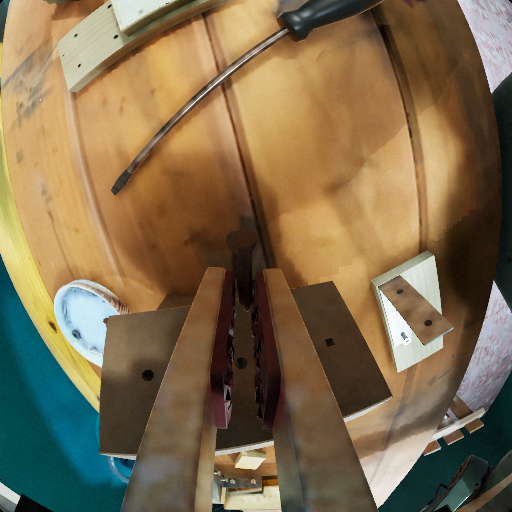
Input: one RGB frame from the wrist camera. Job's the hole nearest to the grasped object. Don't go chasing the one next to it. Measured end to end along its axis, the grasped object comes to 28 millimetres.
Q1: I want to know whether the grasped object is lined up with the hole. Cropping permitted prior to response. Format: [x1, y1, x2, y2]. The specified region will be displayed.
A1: [140, 210, 320, 390]
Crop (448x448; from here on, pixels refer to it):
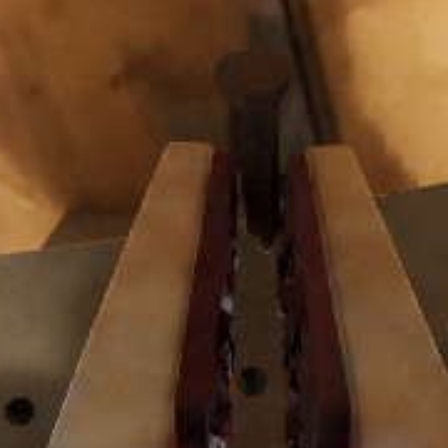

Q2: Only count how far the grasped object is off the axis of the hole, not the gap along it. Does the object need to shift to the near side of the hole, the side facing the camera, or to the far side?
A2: near

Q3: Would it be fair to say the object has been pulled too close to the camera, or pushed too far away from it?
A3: pushed

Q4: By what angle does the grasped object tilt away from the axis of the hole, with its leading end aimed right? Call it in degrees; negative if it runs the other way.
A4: 1

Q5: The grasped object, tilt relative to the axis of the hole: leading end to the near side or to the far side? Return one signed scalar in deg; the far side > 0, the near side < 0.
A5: -5

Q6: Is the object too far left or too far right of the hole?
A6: right

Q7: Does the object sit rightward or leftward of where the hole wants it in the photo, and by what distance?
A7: Rightward, 3.0 mm
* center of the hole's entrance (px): (251, 381)
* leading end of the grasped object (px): (265, 251)
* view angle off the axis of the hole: 23°
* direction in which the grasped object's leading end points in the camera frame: [0.02, 0.80, 0.61]
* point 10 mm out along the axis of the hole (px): (248, 354)
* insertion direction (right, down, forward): [-0.01, 0.74, 0.67]
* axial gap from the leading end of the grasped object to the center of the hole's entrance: 24.4 mm
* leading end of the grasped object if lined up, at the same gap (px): (243, 303)
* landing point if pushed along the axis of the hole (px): (268, 336)
